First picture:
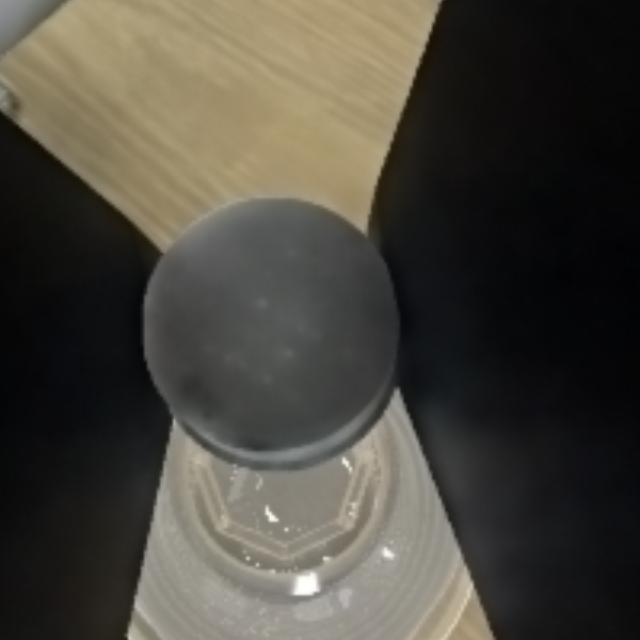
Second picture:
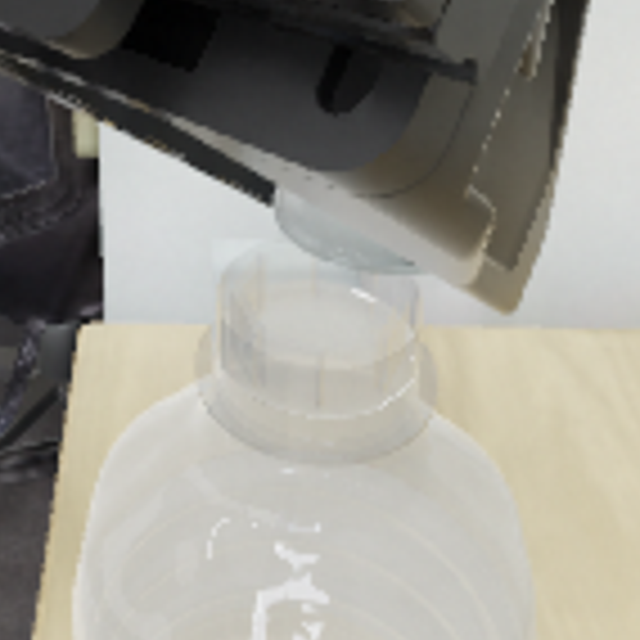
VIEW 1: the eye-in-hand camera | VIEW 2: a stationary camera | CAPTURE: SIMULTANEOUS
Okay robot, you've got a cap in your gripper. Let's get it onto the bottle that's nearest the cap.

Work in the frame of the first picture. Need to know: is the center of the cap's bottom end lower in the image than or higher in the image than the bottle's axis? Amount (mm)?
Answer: 12.2 mm higher
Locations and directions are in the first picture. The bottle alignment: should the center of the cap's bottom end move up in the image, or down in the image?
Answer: Down
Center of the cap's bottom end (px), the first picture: (277, 339)
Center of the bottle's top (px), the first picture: (283, 456)
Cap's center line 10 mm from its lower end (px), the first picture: (269, 317)
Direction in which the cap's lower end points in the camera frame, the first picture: [0.09, 0.41, 0.91]
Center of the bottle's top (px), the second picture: (320, 293)
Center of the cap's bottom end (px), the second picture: (387, 210)
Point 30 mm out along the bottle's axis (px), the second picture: (333, 75)
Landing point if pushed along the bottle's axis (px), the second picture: (383, 253)
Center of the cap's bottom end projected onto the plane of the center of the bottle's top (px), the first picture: (277, 351)
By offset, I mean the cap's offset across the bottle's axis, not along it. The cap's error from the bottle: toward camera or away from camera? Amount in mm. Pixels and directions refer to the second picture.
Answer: Away from camera, 9.7 mm.
